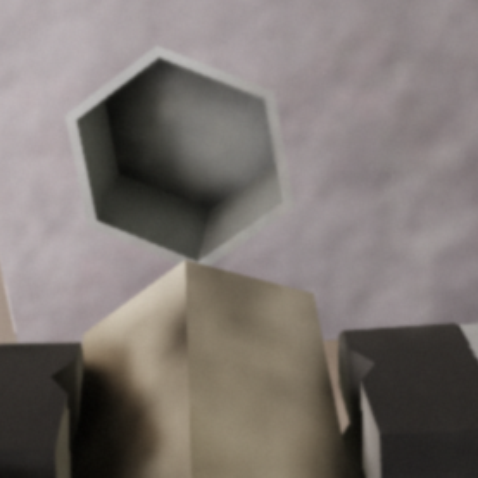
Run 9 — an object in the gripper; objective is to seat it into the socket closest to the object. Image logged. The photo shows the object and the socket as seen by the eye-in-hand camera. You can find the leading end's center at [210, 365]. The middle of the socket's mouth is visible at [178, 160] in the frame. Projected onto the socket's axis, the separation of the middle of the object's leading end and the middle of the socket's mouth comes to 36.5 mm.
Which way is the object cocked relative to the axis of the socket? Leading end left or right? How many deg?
11.9° left
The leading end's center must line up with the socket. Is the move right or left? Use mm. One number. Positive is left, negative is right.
8.9
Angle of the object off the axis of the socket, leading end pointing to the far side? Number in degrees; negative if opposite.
-7.6
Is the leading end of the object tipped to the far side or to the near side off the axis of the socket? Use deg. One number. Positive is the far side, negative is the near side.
-7.6
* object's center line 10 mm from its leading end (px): [216, 467]
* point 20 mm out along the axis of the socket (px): [149, 245]
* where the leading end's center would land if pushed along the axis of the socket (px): [246, 174]
